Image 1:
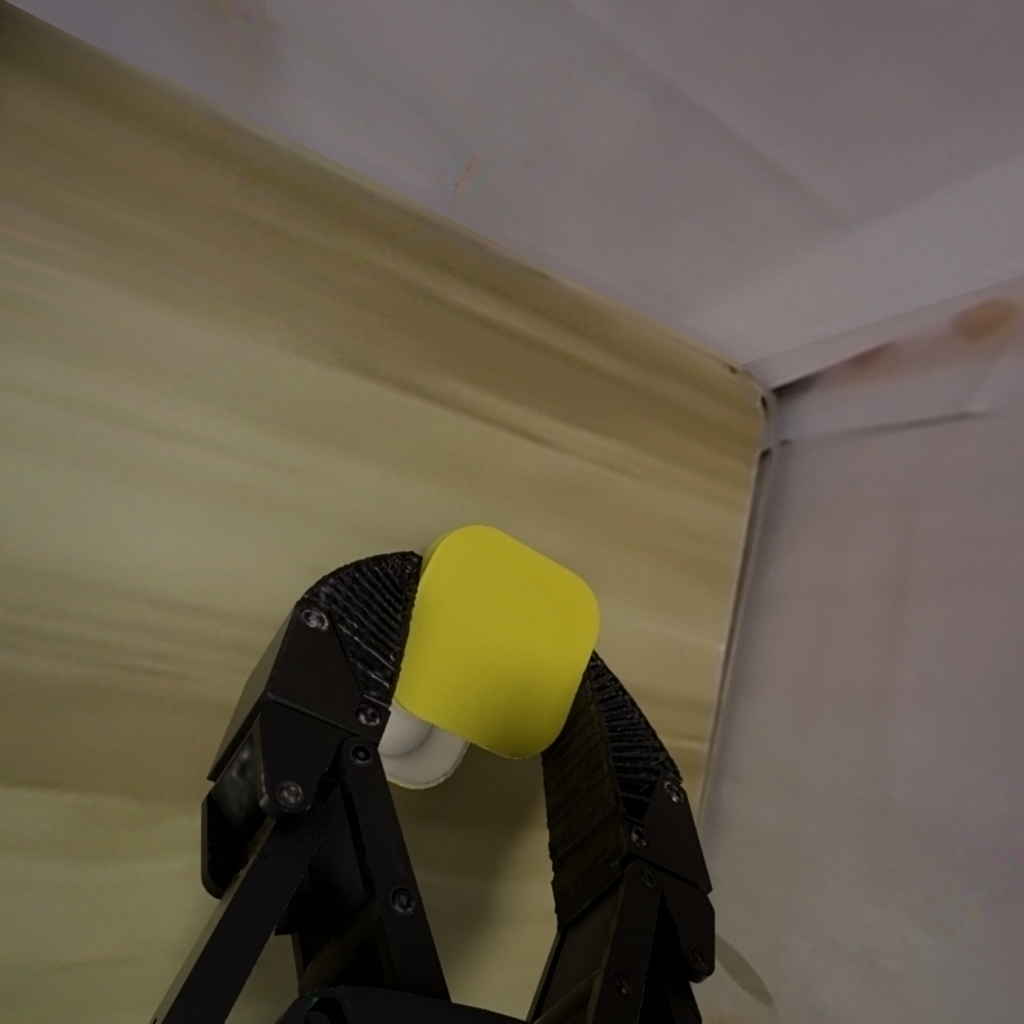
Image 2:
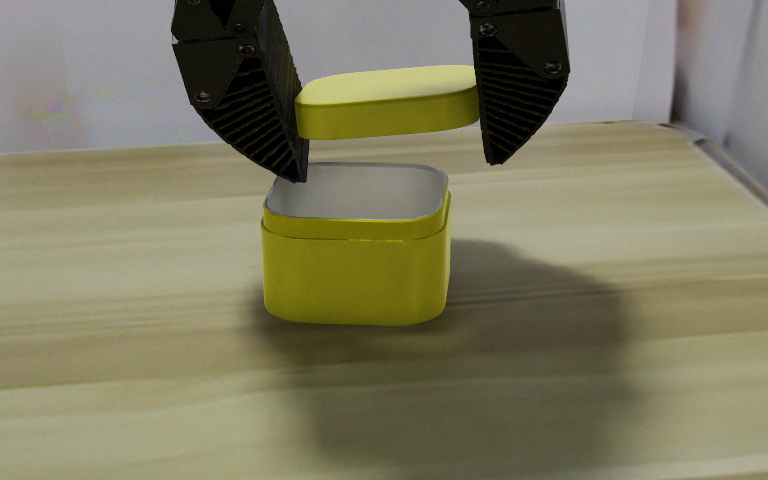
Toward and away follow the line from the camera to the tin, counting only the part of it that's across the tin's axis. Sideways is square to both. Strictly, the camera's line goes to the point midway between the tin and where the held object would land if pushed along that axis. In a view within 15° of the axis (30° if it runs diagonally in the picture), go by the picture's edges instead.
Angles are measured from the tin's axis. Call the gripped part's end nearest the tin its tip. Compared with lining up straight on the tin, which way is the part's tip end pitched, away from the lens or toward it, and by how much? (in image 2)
Toward the lens, 6.2°
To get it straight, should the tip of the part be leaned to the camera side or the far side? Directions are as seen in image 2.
Lean it 6.2° to the far side.
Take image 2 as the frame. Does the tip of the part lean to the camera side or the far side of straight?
It leans to the camera side, by 6.2°.
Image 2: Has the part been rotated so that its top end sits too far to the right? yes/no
no
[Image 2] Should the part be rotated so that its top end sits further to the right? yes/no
yes
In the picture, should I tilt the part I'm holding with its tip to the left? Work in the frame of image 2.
Yes
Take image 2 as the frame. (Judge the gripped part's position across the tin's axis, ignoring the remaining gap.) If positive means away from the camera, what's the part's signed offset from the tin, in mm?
+21.1 mm
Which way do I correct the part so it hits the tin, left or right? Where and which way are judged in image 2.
left
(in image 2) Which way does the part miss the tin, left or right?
right
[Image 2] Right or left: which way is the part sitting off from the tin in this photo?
right
